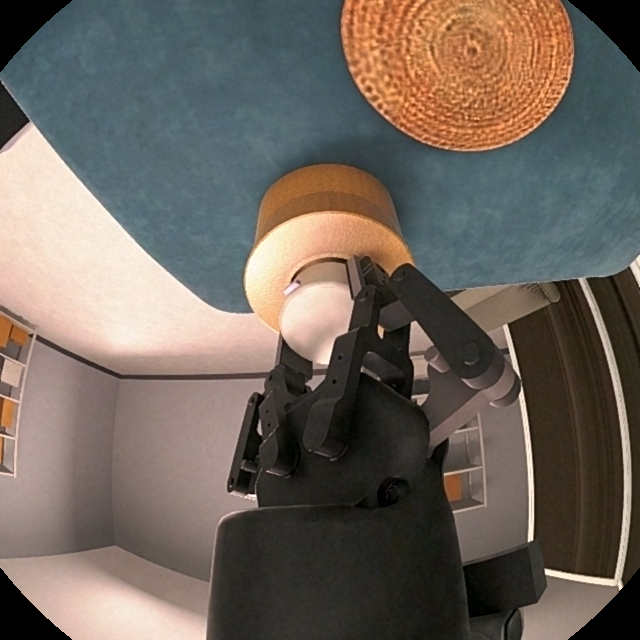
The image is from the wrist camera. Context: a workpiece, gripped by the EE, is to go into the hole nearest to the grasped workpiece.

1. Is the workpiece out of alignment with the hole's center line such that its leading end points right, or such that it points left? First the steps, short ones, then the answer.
Leading end at (332, 303)
20 mm back along its center line: (329, 321)
If it were straight, that would be at (333, 327)
The difference has a component of 3.6 px left
At about 1.8 px/mm, that's 3.6 / 1.8 = 2.0 mm
Its back end leans asin(2.0 / 20) = 6° that way, so its leading end points right
So: Right
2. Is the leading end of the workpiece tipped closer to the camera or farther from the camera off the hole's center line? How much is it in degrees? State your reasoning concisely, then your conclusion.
Leading end at (332, 303)
20 mm back along its center line: (329, 321)
If it were straight, that would be at (333, 327)
The difference has a component of 5.2 px closer to the camera
At about 1.22 px/mm, that's 5.2 / 1.22 = 4.3 mm
Its back end leans asin(4.3 / 20) = 12° that way, so its leading end points farther from the camera
So: 12° farther
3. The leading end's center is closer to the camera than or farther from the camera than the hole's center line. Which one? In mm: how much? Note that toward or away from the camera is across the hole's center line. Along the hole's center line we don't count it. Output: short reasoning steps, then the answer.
Leading end at (332, 303), hole at (330, 292)
Gap along the axis ≈ 14.3 mm
Pushed straight in, it lands at (331, 288)
Its miss has a component of 4.2 px closer to the camera
Scale that way ≈ 1.17 px/mm
Offset = 4.2 / 1.17 = 3.6 mm
So: 3.6 mm closer
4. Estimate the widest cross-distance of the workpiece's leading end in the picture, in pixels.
88
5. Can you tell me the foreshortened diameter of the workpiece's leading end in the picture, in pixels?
76
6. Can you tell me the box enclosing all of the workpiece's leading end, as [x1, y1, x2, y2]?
[288, 261, 376, 338]
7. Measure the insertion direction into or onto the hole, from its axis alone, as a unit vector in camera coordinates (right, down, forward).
[0.00, -0.72, 0.69]
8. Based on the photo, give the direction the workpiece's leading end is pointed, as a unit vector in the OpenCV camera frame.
[0.12, -0.56, 0.82]
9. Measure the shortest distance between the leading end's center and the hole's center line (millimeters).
3.6
